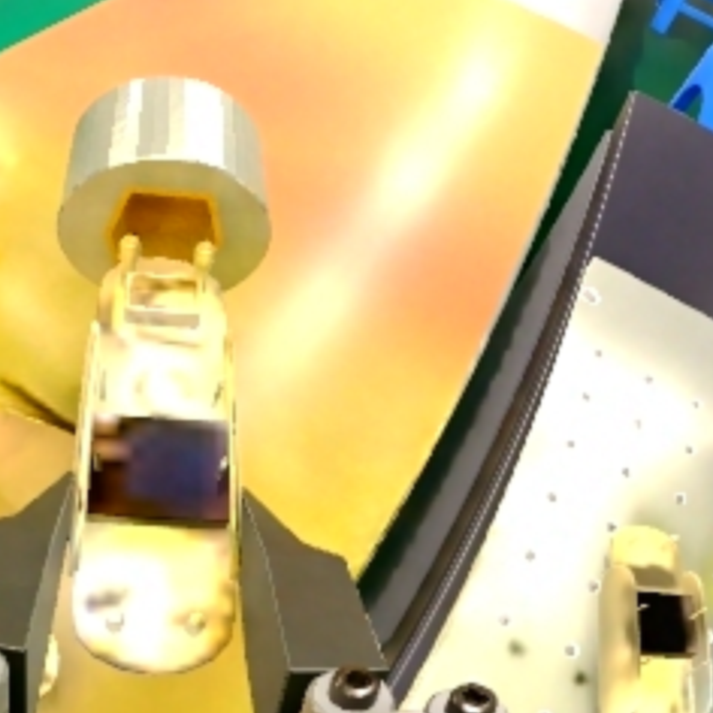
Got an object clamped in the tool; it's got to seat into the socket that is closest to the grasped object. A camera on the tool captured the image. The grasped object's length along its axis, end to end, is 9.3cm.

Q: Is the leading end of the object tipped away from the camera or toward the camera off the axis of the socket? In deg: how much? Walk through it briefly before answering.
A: If it were straight, the object would be seen about 49° from end-on
It's seen about 50° from end-on
Its tail end leans 50 - 49 = 1° away from the camera, so its leading end points toward the camera
Answer: toward, 1 deg
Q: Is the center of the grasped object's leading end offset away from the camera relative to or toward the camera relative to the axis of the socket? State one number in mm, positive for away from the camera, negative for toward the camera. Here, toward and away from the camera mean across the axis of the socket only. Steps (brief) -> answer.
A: Leading end at [163, 260], socket at [163, 238]
Gap along the axis ≈ 27.5 mm
Pushed straight in, it lands at [166, 181]
Its miss has a component of 57.7 px toward the camera
Scale that way ≈ 2.62 px/mm
Offset = 57.7 / 2.62 = 22.0 mm
Answer: -22.0
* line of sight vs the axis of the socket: 47 deg
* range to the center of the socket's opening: 21.1 cm
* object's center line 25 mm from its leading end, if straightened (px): [160, 348]
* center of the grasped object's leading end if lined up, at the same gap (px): [161, 317]
